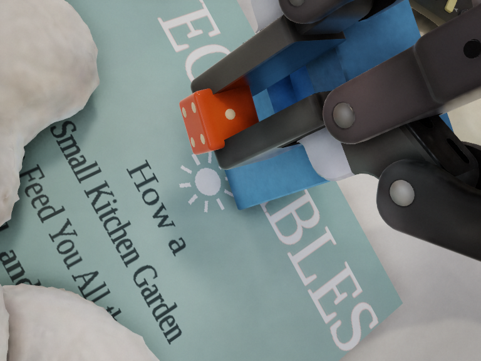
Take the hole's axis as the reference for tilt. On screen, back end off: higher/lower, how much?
Lower, 2°
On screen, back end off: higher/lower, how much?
Lower, 2°
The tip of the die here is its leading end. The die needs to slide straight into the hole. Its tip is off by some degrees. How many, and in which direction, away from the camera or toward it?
7 degrees, toward the camera.
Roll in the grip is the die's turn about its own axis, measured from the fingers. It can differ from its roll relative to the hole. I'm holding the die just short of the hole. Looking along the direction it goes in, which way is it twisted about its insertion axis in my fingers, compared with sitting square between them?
Clockwise
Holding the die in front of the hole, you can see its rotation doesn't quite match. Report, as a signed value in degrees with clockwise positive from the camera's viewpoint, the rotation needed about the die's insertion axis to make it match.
-7 degrees
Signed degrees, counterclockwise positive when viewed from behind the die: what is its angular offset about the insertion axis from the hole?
-7
